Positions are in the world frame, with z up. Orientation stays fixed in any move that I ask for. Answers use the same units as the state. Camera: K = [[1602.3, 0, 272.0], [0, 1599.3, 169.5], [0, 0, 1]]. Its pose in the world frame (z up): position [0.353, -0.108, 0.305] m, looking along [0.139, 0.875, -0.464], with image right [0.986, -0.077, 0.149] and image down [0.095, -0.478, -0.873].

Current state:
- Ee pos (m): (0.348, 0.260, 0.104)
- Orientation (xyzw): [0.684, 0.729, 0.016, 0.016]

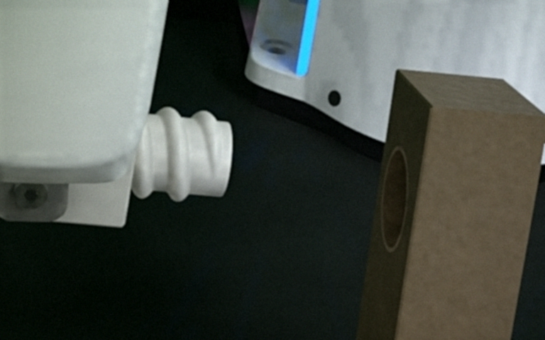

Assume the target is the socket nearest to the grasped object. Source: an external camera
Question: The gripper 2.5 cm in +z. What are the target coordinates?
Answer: (0.348, 0.260, 0.129)
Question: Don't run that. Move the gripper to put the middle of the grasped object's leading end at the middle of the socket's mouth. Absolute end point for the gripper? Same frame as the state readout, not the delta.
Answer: (0.396, 0.262, 0.096)
